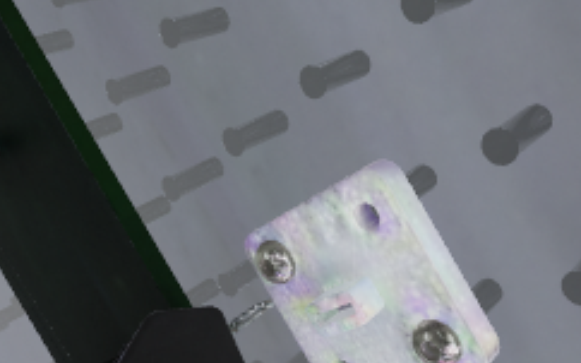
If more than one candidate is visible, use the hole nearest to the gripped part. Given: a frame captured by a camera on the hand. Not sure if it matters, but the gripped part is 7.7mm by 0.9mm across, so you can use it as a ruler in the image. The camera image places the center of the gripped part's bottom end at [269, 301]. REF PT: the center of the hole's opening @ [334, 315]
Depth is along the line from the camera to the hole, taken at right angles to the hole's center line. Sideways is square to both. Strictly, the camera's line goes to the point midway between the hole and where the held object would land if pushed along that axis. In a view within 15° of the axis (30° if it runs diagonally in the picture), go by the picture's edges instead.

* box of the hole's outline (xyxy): [313, 302, 356, 327]
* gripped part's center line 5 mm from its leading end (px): [250, 314]
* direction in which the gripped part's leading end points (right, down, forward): [0.61, -0.37, 0.70]
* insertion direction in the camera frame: [0.61, -0.38, 0.70]
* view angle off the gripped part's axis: 50°
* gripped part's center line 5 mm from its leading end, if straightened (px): [250, 314]
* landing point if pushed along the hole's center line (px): [299, 279]
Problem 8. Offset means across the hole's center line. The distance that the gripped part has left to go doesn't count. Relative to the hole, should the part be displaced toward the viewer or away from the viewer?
Toward the viewer
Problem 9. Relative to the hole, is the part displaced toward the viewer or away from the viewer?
Away from the viewer
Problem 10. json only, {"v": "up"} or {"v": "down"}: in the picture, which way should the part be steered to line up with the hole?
{"v": "down"}
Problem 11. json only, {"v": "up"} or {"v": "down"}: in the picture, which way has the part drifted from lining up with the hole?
{"v": "up"}
